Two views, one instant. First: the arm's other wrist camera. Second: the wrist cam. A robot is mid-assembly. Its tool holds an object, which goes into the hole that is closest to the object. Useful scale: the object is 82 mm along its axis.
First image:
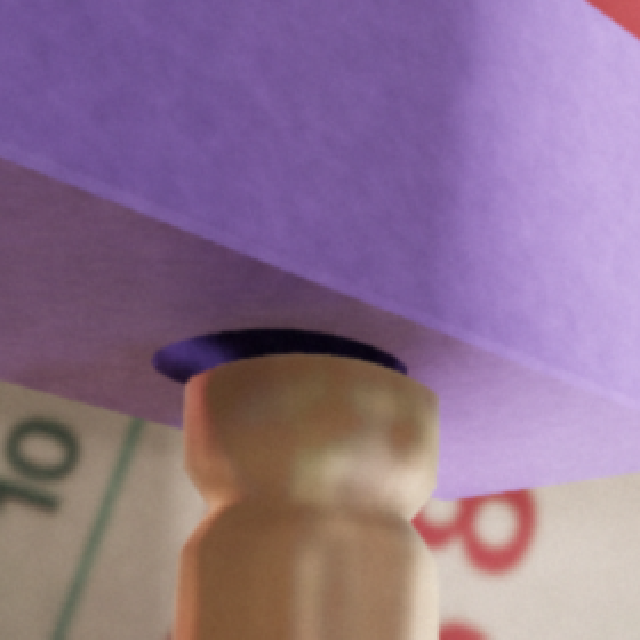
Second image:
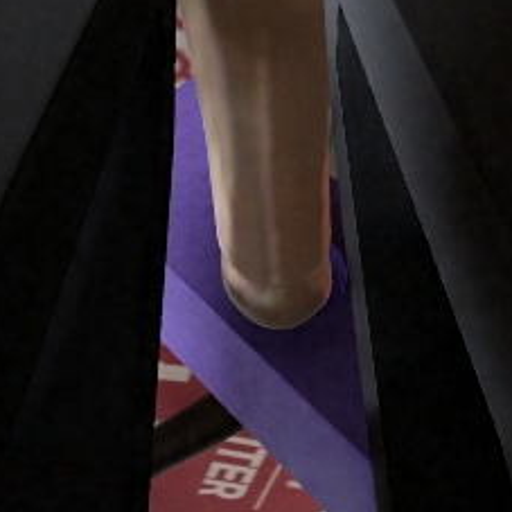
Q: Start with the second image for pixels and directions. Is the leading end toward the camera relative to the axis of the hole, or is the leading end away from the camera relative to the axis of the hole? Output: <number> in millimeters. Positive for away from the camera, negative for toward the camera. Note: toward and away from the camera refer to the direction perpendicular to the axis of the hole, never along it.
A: -2.6
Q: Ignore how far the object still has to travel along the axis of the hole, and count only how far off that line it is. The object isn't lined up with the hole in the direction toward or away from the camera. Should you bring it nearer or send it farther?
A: Farther
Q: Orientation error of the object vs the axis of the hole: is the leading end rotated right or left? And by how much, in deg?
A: left, 1 degree
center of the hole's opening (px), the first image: (280, 368)
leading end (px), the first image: (313, 387)
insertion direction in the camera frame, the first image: [0.02, -0.93, 0.37]
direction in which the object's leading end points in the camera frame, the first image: [0.04, -0.93, 0.37]
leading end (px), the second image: (276, 280)
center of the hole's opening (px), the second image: (290, 269)
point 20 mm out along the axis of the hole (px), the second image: (282, 180)
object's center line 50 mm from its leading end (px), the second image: (256, 12)
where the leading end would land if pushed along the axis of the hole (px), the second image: (277, 288)
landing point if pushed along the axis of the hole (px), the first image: (313, 356)
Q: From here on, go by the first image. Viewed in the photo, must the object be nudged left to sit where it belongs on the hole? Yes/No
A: Yes
